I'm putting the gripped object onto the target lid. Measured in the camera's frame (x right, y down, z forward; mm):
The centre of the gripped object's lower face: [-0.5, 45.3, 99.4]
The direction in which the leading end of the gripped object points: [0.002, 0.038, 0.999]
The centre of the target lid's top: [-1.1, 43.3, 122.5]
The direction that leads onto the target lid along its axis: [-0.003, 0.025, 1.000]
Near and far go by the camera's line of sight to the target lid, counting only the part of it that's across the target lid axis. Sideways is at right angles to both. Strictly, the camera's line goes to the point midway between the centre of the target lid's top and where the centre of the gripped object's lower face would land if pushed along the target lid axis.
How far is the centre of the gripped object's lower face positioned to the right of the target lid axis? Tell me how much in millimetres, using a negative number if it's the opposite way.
0.6

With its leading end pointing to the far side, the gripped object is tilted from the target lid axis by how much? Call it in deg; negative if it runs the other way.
1

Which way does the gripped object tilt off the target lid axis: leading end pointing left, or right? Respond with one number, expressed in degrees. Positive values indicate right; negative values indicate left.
0

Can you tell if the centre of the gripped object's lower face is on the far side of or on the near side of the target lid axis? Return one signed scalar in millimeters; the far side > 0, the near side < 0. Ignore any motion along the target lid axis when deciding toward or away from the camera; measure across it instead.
2.5
